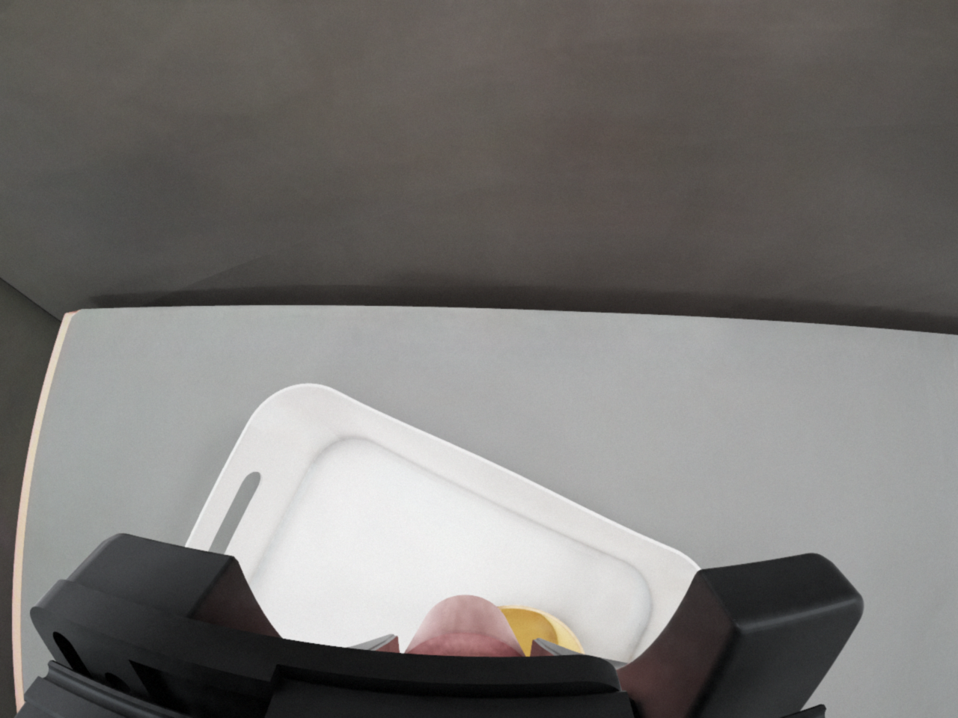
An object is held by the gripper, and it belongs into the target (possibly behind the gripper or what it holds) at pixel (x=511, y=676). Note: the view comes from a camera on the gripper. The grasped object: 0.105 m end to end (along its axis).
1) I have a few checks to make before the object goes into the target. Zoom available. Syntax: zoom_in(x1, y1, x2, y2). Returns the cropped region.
zoom_in(310, 378, 650, 718)
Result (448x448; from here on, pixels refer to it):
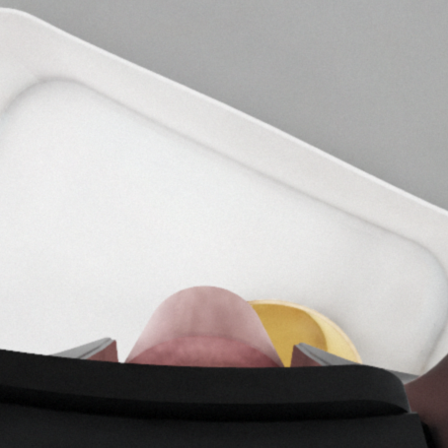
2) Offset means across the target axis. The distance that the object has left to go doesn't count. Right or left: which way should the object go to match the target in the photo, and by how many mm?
Right, 22.1 mm
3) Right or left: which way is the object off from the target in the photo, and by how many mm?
Left, 22.1 mm
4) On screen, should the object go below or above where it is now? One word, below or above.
below
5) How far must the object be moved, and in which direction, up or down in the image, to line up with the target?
22.5 mm down
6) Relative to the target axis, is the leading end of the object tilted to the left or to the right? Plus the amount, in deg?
Left, 7.3 degrees
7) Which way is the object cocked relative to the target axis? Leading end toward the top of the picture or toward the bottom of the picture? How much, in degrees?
Down, 0.4 degrees
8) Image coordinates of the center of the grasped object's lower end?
(205, 341)
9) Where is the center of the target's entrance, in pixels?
(265, 393)
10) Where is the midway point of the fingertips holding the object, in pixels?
(199, 355)
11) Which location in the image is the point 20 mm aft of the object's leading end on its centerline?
(204, 352)
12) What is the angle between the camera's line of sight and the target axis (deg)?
16.4 degrees
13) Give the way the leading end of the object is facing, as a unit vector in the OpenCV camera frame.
[-0.02, 0.37, 0.93]
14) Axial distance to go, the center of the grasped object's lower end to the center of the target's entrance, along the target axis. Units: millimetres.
6.6 mm
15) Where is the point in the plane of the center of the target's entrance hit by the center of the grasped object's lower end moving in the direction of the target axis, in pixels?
(207, 338)
